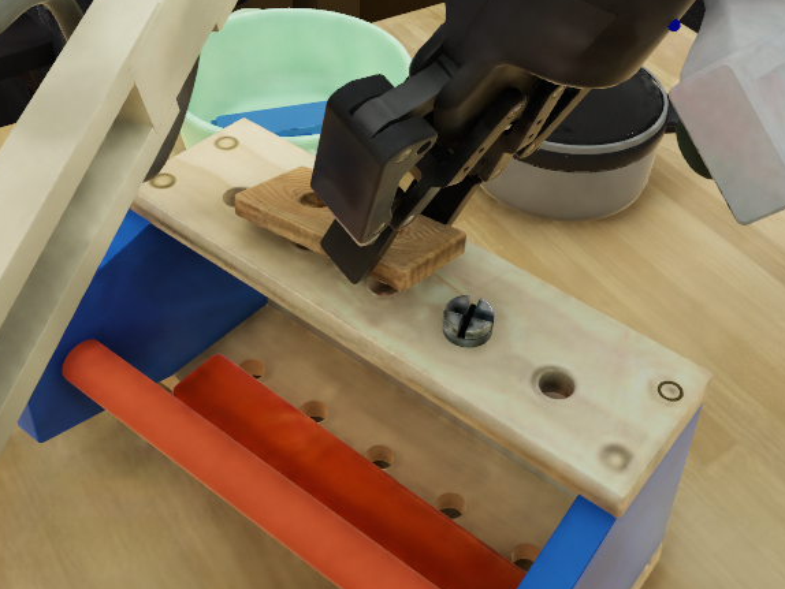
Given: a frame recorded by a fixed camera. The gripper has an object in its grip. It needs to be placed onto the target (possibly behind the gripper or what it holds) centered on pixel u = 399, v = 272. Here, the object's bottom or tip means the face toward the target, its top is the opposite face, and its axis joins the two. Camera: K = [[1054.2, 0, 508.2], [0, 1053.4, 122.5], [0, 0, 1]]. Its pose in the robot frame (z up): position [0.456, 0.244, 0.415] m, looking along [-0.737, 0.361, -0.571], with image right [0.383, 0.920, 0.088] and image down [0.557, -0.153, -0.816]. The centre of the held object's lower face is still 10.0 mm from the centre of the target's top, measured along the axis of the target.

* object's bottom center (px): (348, 233)
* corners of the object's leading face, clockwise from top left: (232, 214), (302, 182), (467, 252), (403, 293)
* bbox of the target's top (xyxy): [121, 115, 717, 498]
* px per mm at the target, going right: 2.5
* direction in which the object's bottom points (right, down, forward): [-0.09, 0.92, 0.38]
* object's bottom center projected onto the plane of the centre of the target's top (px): (348, 251)
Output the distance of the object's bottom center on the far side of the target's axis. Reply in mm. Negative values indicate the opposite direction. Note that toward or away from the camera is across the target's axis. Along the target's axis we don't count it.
11.7
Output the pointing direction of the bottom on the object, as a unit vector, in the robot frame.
[0.19, -0.09, -0.98]
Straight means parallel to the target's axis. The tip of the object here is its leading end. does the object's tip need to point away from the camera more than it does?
yes
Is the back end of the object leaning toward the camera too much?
No
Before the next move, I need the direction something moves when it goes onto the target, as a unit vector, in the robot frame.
[0.00, 0.00, -1.00]
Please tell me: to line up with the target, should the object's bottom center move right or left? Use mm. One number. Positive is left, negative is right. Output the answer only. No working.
-20.7
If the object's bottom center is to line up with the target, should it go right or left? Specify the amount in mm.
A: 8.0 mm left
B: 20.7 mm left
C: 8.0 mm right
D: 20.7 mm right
D
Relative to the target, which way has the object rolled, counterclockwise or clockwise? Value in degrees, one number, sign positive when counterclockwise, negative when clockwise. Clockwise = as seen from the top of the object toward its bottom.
0
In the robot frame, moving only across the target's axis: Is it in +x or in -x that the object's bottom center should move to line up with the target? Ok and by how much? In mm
+x, 17.4 mm
